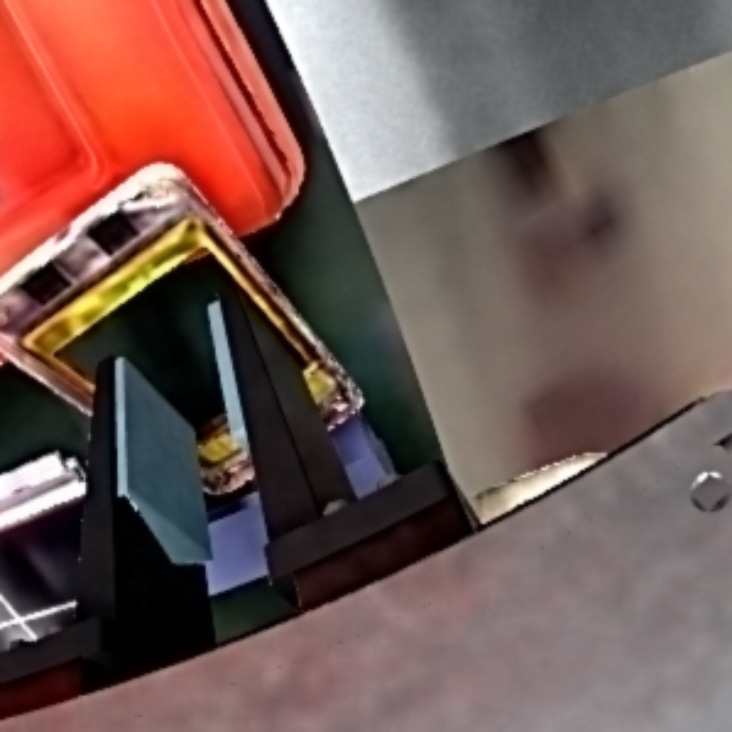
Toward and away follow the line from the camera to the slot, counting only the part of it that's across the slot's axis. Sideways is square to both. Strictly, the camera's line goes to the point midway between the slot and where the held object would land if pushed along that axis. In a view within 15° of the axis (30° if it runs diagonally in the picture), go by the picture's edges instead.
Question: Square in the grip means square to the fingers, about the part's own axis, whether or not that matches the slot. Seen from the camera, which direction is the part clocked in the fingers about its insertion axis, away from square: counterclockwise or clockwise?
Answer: counterclockwise

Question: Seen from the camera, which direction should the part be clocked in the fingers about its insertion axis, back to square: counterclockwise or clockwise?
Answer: clockwise

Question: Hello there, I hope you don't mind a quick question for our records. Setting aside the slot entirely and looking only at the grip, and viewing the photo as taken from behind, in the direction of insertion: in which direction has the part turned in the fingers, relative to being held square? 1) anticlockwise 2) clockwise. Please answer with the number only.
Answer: 1

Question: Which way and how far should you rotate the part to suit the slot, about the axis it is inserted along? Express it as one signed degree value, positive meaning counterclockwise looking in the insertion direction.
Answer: -7°

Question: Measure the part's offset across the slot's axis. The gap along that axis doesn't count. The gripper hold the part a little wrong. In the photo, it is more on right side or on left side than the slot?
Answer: Right side

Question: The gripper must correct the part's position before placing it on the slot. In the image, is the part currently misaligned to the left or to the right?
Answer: To the right

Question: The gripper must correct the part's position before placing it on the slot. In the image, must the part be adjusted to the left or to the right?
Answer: To the left

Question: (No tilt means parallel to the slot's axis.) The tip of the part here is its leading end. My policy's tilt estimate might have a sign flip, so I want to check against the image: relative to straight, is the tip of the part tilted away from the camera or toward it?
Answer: The tip is tilted away from the camera.

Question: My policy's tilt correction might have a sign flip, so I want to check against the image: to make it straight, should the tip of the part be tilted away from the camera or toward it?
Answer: The tip should be tilted toward the camera.

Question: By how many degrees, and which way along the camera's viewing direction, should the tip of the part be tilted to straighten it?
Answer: 2° toward the camera

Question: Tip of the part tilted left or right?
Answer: Right

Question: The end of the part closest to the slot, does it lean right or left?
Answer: It leans right.
